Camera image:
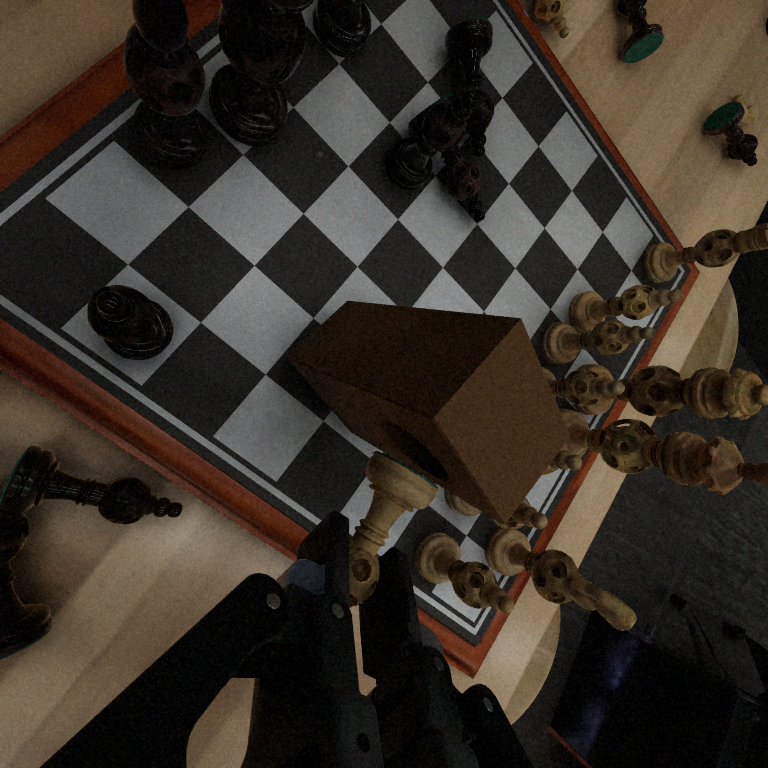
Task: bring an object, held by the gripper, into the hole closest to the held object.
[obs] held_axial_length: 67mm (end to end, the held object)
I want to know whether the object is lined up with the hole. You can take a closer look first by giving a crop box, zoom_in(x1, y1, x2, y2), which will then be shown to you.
zoom_in(270, 370, 490, 590)
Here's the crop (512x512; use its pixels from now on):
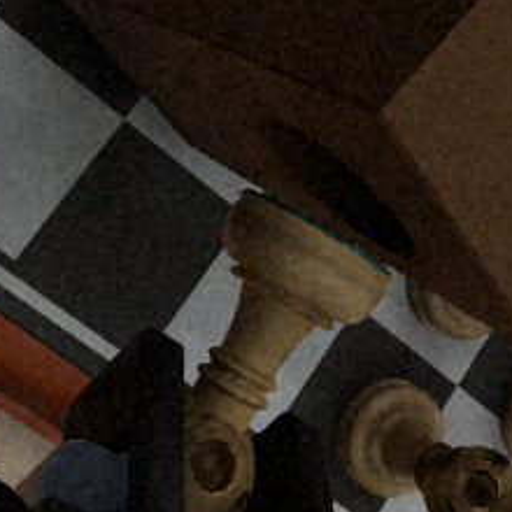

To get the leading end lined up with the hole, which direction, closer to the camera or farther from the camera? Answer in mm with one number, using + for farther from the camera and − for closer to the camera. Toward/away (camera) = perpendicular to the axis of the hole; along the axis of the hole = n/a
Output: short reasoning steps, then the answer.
Leading end at [317, 230], hole at [334, 188]
Gap along the axis ≈ 6.6 mm
Pushed straight in, it lands at [342, 201]
Its miss has a component of 4.5 px farther from the camera
Scale that way ≈ 1.3 px/mm
Offset = 4.5 / 1.3 = 3.5 mm
Answer: -3.5

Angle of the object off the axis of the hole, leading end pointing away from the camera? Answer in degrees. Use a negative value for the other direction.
-4

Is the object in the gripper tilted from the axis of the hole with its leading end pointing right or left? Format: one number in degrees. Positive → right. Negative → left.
-12
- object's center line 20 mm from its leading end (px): [256, 341]
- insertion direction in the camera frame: [0.66, -0.69, 0.28]
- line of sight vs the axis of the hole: 77°
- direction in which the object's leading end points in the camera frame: [0.50, -0.83, 0.25]
